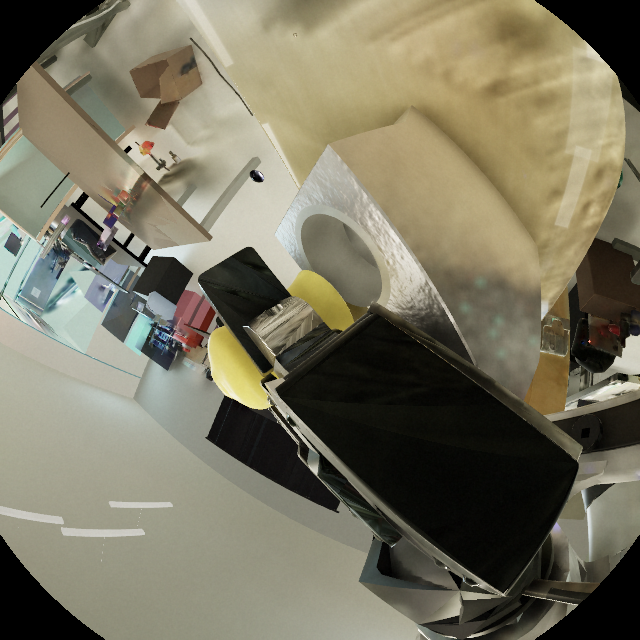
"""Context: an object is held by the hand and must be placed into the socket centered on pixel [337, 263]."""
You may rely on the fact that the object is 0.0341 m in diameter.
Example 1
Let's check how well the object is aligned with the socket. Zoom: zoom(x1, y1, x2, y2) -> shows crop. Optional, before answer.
zoom(120, 120, 460, 460)
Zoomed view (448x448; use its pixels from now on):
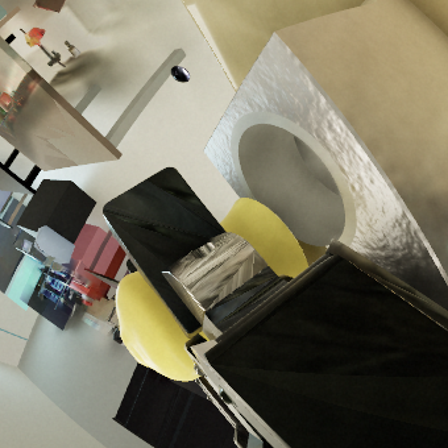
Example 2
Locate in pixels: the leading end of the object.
(270, 247)
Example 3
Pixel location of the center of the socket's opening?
(287, 188)
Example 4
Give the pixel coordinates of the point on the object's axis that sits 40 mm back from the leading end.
(157, 329)
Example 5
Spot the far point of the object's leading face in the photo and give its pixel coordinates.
(253, 258)
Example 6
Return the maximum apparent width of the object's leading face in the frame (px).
115 px
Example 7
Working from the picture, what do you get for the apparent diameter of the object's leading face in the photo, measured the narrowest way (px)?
48 px
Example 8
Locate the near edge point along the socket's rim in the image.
(319, 157)
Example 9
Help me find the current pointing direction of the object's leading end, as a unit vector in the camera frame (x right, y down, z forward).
[0.75, -0.55, 0.37]
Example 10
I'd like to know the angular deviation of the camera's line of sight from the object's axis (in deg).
66 degrees
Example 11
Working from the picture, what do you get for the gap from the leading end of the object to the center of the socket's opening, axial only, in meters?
0.0044 m
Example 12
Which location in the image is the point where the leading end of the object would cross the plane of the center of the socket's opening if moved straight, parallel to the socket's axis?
(280, 238)
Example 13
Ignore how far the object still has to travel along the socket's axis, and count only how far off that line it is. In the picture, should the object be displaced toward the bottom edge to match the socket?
No
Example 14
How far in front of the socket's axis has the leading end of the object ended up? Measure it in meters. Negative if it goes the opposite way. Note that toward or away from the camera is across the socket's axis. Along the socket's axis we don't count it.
-0.0213
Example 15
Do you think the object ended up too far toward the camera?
No
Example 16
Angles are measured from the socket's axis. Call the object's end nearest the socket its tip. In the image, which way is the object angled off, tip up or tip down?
Tip down
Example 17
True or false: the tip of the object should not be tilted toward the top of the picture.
False
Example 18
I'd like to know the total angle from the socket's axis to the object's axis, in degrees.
4 degrees
